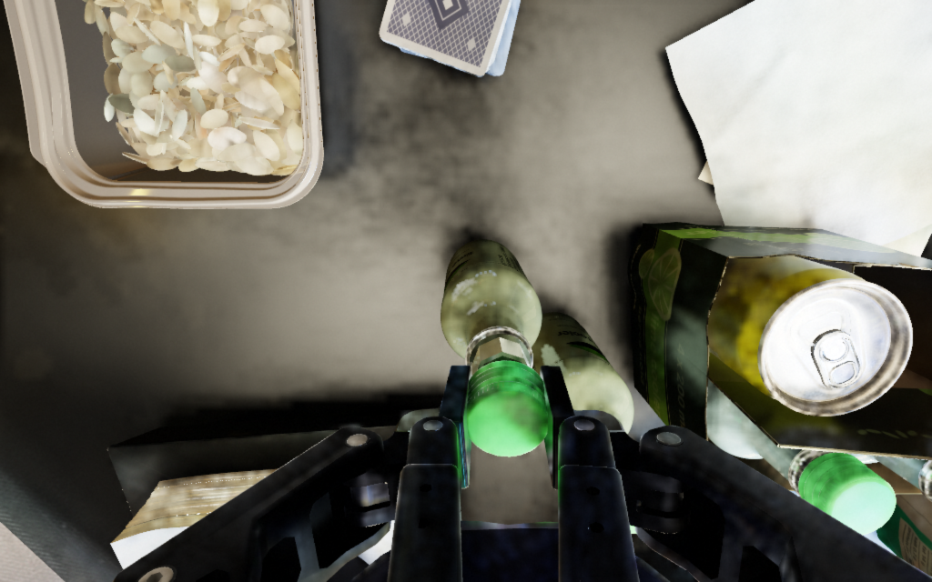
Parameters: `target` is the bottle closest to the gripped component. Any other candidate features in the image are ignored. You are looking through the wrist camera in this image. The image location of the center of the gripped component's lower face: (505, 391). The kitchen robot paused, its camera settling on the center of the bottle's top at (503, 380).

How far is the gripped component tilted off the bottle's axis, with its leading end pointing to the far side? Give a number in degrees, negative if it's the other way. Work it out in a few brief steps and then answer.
If it were straight, the gripped component would be seen about 27° from end-on
It's seen about 36° from end-on
Its tail end leans 36 - 27 = 9° to the far side, so its leading end points to the near side
Final answer: -9
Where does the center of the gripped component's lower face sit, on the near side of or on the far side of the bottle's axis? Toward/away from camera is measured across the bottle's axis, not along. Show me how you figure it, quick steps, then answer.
Leading end at (505, 391), bottle at (503, 380)
Gap along the axis ≈ 7.1 mm
Pushed straight on, it lands at (504, 381)
Its miss has a component of 1.7 px to the far side
Scale that way ≈ 2.7 px/mm
Offset = 1.7 / 2.7 = 0.6 mm
Final answer: Far side
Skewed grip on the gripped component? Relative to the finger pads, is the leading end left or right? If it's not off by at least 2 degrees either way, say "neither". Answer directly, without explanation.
neither
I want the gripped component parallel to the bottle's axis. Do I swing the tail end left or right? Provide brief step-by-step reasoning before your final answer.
Leading end at (505, 391)
10 mm back along its center line: (506, 410)
If it were straight, that would be at (508, 406)
The difference has a component of 3.4 px left
At about 3.26 px/mm, that's 3.4 / 3.26 = 1.0 mm
Its tail end leans asin(1.0 / 10) = 6° that way, so its leading end points right
Final answer: Right
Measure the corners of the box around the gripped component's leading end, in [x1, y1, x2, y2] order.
[466, 358, 545, 422]
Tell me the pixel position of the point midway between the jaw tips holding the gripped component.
(505, 389)
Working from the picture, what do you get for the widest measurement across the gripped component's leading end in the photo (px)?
79
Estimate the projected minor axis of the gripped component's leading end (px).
64
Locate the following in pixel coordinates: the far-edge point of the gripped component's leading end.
(512, 421)
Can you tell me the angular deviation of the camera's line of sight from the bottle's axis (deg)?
26
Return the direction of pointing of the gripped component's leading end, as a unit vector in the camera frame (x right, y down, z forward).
[0.06, -0.42, 0.90]
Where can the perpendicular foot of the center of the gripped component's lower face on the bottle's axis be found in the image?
(505, 389)
